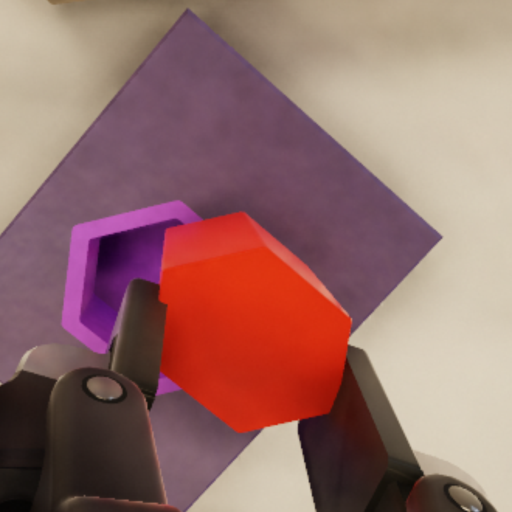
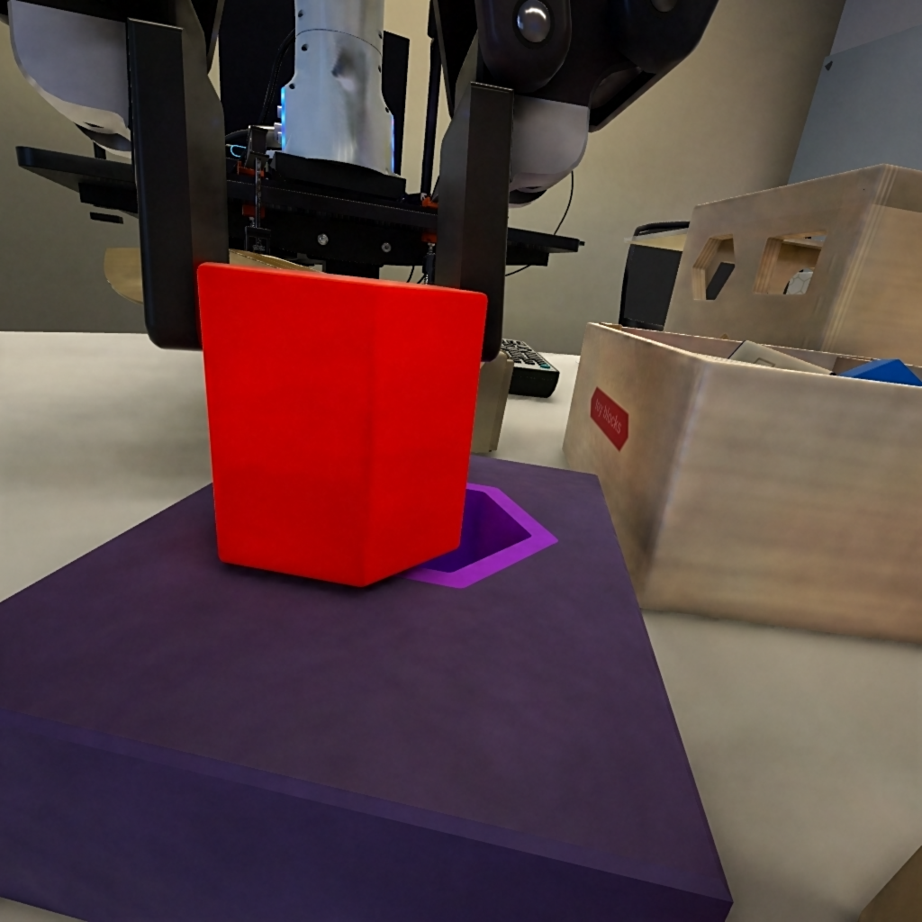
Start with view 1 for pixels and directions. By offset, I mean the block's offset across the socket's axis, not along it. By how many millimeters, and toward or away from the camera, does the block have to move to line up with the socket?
4.2 mm away from the camera.
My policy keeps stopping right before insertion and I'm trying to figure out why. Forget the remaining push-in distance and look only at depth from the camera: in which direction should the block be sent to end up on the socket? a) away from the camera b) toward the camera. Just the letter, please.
a
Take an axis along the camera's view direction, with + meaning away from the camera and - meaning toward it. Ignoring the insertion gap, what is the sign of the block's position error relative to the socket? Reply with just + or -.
-
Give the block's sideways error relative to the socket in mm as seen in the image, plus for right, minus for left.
+16.8 mm
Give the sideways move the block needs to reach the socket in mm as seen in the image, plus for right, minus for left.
-16.8 mm
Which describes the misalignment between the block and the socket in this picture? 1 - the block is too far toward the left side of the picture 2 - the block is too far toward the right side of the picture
2
